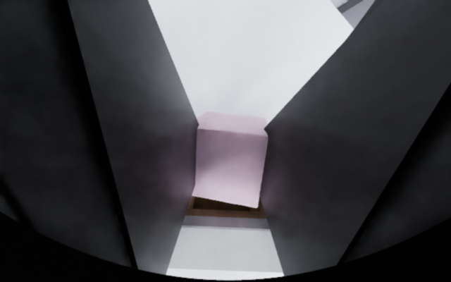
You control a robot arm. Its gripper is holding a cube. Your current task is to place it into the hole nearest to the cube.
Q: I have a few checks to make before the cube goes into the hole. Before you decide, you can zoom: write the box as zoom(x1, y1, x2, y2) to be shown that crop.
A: zoom(150, 100, 290, 240)
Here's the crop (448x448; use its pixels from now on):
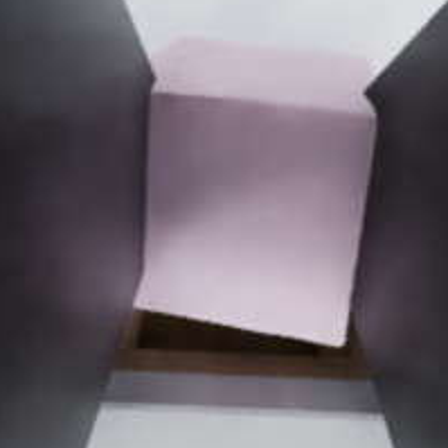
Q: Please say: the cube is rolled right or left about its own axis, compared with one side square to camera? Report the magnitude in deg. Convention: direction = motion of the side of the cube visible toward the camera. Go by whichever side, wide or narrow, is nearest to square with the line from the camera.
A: 8° left
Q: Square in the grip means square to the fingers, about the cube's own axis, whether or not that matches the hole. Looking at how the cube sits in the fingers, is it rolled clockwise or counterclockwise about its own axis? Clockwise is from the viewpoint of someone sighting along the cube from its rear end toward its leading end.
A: clockwise
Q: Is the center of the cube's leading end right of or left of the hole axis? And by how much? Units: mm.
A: 1.5 mm right
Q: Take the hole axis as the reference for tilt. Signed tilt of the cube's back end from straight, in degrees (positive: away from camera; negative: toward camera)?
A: +2°
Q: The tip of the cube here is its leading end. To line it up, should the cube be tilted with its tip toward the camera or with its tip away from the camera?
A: Tilt it 2° with its tip away from the camera.
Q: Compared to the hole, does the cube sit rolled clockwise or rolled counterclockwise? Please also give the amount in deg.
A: 11° clockwise
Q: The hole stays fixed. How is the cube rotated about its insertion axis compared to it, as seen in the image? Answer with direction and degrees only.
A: clockwise 11 degrees
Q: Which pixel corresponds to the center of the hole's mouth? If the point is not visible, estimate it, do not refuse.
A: (234, 276)
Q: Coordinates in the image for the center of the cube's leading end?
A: (243, 262)
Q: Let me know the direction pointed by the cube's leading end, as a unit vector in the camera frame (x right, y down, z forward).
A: [-0.07, 0.93, 0.36]
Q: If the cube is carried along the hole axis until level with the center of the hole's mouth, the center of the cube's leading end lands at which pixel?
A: (242, 279)
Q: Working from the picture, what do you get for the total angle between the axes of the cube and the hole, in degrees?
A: 2
